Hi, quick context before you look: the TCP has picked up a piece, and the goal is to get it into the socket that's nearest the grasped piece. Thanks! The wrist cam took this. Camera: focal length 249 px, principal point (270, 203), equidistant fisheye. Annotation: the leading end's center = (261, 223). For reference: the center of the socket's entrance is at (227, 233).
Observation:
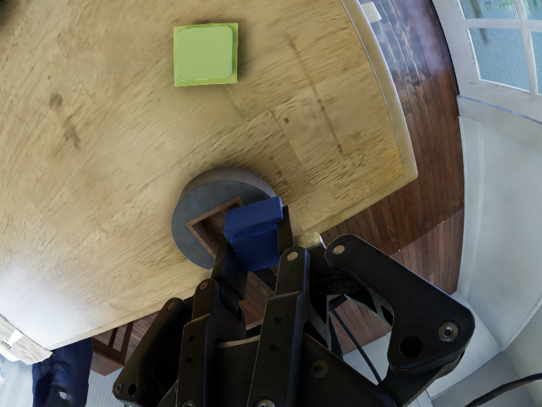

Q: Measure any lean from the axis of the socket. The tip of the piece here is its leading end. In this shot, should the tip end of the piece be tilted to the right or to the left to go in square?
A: It should be tilted to the left.
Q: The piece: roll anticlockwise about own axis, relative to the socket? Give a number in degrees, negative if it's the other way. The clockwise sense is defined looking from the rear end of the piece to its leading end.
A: -8.0
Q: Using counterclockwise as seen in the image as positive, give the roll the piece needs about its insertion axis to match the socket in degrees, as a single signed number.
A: 8.0
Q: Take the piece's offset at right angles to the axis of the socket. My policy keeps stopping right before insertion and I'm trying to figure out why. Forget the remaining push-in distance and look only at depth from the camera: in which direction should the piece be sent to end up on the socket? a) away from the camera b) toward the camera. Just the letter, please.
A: a
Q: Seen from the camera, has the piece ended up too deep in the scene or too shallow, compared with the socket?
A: Too shallow
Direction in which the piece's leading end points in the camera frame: [-0.04, -0.57, 0.82]
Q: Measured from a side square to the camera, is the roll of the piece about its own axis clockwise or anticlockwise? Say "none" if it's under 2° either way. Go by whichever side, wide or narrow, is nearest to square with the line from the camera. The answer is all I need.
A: Anticlockwise
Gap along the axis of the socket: 5 mm
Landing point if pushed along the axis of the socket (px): (260, 219)
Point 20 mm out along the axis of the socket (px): (227, 254)
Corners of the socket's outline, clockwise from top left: (191, 225), (236, 201), (262, 240), (219, 259)
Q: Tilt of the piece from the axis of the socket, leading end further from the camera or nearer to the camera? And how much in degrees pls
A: 5.2° nearer
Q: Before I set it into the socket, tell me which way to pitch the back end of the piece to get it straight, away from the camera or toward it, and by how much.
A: Toward the camera by 5.2°
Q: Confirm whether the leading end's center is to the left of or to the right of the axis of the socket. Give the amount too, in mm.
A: 21 mm right
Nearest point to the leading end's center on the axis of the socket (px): (227, 238)
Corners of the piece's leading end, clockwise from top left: (226, 210), (279, 195), (293, 235), (246, 247)
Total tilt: 7.2°
